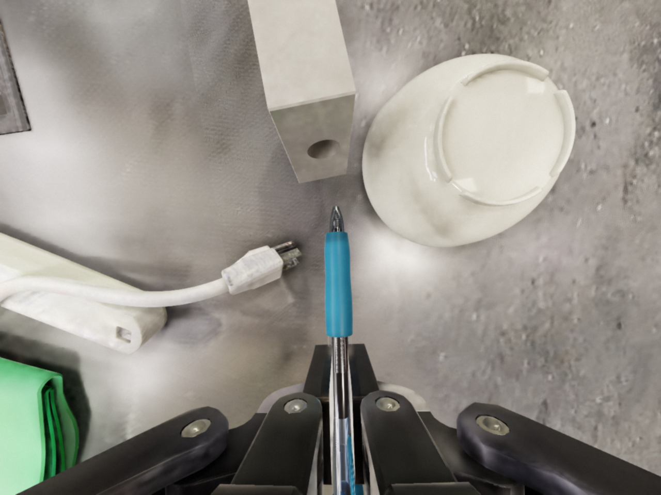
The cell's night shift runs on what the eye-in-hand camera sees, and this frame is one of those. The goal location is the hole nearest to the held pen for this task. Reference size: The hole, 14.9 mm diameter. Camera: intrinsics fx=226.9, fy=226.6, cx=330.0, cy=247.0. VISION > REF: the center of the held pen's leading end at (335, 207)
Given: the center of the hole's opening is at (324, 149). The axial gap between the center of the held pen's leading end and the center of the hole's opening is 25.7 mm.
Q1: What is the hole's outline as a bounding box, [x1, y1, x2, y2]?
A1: [307, 139, 340, 158]
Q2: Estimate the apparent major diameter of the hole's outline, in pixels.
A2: 34 px
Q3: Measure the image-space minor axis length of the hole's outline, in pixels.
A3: 18 px
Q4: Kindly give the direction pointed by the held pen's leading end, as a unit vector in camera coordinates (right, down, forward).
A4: [-0.03, -0.99, 0.16]
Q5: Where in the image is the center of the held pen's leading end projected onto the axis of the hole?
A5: (335, 205)
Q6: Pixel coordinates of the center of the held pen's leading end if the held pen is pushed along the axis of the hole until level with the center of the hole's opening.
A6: (324, 153)
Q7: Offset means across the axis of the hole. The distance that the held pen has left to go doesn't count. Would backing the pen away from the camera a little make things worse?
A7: Yes
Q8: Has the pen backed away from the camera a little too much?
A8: Yes
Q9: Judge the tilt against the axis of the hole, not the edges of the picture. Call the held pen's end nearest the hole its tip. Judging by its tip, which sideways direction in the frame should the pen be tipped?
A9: Left
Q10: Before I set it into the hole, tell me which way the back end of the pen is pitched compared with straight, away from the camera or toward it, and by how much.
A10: Toward the camera by 4.2°
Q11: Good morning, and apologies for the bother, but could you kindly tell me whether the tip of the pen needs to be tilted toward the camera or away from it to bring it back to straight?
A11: Toward
